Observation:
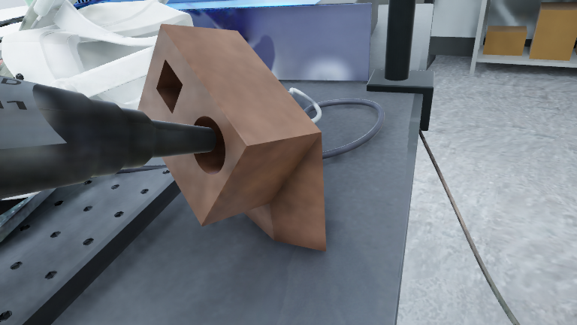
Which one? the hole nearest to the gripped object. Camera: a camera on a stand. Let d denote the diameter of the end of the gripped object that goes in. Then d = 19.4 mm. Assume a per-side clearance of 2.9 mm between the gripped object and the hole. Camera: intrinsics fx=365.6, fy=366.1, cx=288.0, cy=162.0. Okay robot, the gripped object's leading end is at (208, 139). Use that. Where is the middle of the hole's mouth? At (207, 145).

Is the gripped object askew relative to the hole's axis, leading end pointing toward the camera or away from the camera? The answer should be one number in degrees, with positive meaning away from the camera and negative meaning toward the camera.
5
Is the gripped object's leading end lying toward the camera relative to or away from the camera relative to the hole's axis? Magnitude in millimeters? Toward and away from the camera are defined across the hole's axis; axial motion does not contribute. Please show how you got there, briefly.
Leading end at (208, 139), hole at (207, 145)
Gap along the axis ≈ 2.9 mm
Pushed straight in, it lands at (214, 138)
Its miss has a component of 8.0 px toward the camera
Scale that way ≈ 1.32 px/mm
Offset = 8.0 / 1.32 = 6.1 mm
=> toward, 6.1 mm
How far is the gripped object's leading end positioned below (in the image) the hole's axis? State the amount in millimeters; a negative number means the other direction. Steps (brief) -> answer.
Leading end at (208, 139), hole at (207, 145)
Gap along the axis ≈ 2.9 mm
Pushed straight in, it lands at (214, 138)
Its miss has a component of 5.7 px up in the image
Scale that way ≈ 2.38 px/mm
Offset = 5.7 / 2.38 = 2.4 mm
=> -2.4
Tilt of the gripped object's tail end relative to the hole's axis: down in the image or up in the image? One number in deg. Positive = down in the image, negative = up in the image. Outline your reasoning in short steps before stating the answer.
Leading end at (208, 139)
50 mm back along its center line: (75, 138)
If it were straight, that would be at (74, 160)
The difference has a component of 22.0 px up in the image
At about 3.25 px/mm, that's 22.0 / 3.25 = 6.8 mm
Its tail end leans asin(6.8 / 50) = 8° that way, so its leading end points down in the image
=> -8
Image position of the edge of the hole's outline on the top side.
(202, 116)
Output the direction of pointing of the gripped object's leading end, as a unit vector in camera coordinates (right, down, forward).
[0.65, -0.04, 0.76]
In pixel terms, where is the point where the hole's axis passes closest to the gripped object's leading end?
(201, 146)
